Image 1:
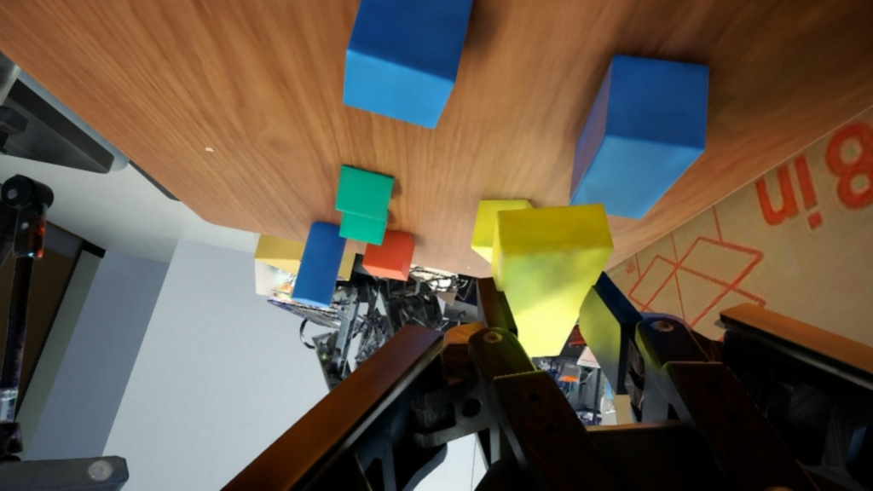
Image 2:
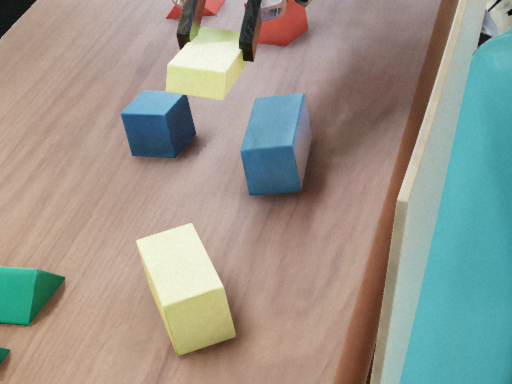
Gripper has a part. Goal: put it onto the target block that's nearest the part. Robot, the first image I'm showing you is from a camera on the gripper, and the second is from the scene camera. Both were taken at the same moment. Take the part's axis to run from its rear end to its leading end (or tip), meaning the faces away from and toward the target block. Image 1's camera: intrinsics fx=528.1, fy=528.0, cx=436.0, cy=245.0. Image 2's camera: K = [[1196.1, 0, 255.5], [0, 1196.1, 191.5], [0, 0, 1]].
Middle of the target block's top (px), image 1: [625, 184]
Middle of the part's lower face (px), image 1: [531, 277]
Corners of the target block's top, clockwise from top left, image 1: [604, 135], [708, 150], [640, 220], [566, 208]
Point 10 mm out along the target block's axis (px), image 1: [622, 211]
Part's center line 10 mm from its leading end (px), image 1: [535, 304]
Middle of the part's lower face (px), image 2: [210, 74]
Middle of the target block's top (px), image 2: [273, 120]
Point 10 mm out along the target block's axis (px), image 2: [269, 104]
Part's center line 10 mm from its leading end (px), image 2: [212, 56]
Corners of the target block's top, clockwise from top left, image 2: [255, 97], [305, 92], [292, 145], [238, 150]
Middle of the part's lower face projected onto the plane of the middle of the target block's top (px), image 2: [224, 133]
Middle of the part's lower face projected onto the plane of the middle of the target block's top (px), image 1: [545, 184]
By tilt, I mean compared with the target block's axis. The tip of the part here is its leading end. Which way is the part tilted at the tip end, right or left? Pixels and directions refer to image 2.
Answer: Left
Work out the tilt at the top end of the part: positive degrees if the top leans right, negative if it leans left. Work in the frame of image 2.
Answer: +17°
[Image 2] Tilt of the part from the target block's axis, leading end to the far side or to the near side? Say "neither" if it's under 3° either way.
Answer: Near side
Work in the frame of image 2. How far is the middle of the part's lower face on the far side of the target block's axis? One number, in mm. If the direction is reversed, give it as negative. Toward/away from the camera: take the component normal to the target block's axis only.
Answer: -3
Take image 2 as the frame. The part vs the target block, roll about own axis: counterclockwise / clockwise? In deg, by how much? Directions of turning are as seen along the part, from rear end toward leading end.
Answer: 0°
